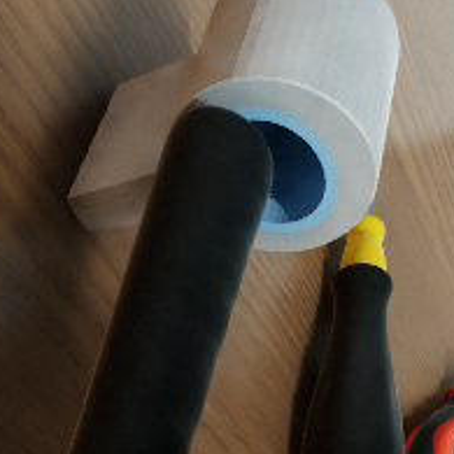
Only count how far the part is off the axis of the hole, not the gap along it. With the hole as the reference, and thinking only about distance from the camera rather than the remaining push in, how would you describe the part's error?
Closer to the camera than the target
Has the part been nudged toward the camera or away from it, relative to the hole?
Toward it
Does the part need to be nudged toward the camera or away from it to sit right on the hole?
Away from it
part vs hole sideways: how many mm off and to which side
8.0 mm, left
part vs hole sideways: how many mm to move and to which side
8.0 mm, right
